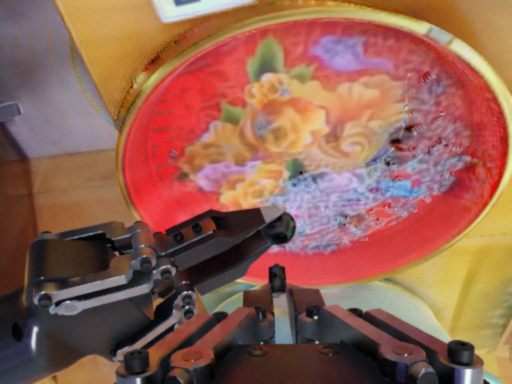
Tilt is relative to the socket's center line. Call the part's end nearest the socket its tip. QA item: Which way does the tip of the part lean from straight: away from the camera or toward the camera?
The tip leans 12.8° toward the camera.

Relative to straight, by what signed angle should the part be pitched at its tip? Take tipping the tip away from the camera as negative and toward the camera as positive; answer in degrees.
-12.8°

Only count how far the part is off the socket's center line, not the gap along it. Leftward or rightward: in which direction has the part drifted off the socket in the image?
Leftward

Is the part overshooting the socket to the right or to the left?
left

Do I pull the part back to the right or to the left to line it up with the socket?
right
